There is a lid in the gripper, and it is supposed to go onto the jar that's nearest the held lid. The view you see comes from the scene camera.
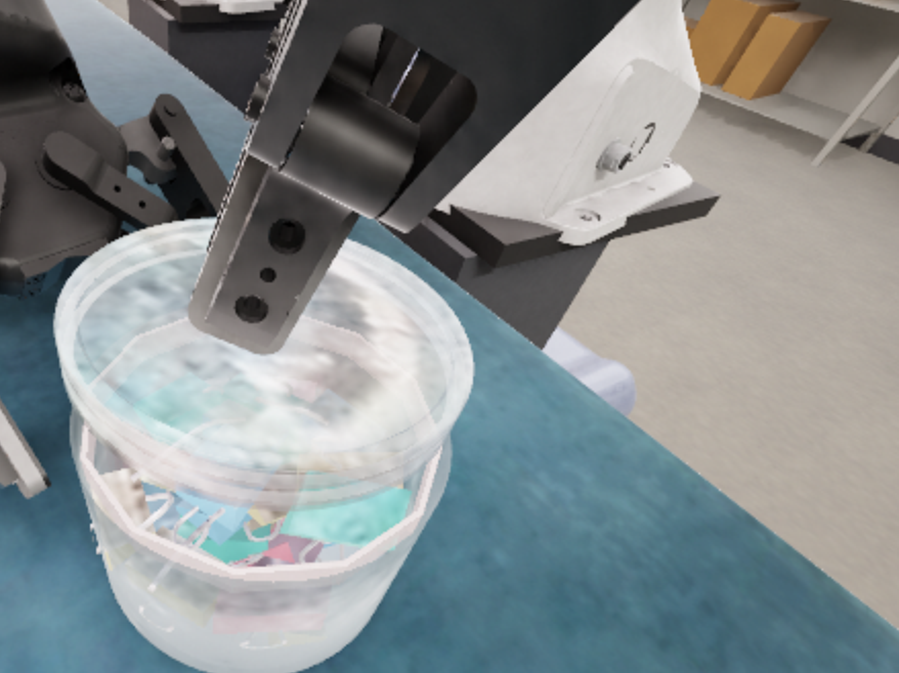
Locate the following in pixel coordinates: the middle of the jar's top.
(263, 415)
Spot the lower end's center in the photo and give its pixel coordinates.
(264, 354)
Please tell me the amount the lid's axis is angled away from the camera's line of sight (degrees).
53
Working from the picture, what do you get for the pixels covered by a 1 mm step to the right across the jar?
3.8
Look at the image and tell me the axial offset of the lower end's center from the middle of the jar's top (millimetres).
9
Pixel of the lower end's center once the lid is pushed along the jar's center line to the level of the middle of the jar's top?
(261, 380)
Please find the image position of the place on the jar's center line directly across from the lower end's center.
(266, 390)
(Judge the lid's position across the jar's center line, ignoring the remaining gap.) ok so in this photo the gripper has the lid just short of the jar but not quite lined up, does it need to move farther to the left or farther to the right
farther to the right
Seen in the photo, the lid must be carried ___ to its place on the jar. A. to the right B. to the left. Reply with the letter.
A
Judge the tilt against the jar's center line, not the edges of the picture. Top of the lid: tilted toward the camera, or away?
Away
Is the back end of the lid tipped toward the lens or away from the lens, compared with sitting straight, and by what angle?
Away from the lens, 2°
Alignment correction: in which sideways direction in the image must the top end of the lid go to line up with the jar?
Left
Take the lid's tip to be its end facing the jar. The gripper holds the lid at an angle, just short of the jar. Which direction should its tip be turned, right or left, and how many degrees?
Right, 2 degrees
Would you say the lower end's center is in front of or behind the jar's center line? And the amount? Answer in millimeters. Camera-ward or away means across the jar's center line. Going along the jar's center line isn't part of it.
13 mm behind
